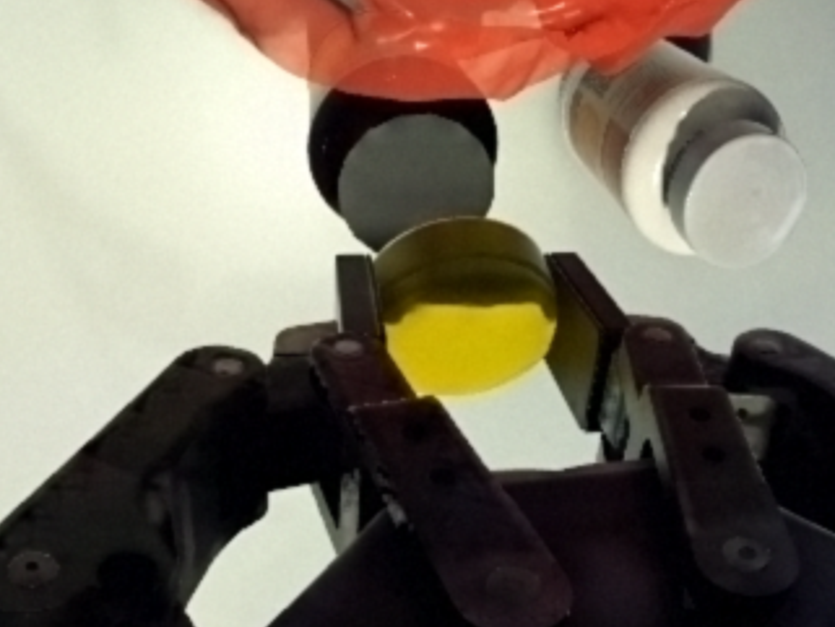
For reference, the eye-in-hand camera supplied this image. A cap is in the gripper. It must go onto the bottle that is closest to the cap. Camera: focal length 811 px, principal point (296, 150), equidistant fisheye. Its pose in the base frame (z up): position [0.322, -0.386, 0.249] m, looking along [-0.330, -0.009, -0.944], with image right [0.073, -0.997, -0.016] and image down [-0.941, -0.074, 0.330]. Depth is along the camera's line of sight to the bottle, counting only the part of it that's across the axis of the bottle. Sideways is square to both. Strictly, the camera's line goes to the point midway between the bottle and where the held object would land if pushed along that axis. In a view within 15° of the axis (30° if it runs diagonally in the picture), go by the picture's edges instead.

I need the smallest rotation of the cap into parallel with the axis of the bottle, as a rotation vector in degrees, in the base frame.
[-2, 18, 0]
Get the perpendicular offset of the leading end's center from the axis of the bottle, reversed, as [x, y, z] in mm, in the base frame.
[13.6, 7.6, 0.0]
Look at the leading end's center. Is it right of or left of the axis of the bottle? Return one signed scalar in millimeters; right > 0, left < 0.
1.3
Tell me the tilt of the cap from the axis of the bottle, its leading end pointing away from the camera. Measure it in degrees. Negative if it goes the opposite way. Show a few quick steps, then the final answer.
Leading end at (454, 286)
10 mm back along its center line: (461, 322)
If it were straight, that would be at (462, 310)
The difference has a component of 11.9 px farther from the camera
At about 4.14 px/mm, that's 11.9 / 4.14 = 2.9 mm
Its back end leans asin(2.9 / 10) = 17° that way, so its leading end points closer to the camera
So: -17
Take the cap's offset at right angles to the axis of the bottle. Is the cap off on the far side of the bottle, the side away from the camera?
Yes
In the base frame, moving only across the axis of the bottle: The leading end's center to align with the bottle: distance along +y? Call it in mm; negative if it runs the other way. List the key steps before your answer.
Move right ≈ -1.3 mm, along [0.41, -0.91, 0.00]
Move farther from the camera ≈ -15.5 mm, along [-0.91, -0.41, 0.00]
y: -1.3 × -0.91 + -15.5 × -0.41 = 7.5 mm
So: 7.5
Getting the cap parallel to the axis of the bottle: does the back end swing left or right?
Right
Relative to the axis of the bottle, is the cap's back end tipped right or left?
Left
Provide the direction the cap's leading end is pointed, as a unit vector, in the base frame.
[0.30, 0.03, -0.95]
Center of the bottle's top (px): (417, 190)
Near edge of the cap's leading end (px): (431, 222)
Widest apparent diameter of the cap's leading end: 186 px
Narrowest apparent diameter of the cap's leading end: 126 px
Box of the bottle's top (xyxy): [337, 114, 494, 262]
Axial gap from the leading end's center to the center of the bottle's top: 19.3 mm
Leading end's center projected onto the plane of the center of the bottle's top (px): (441, 246)
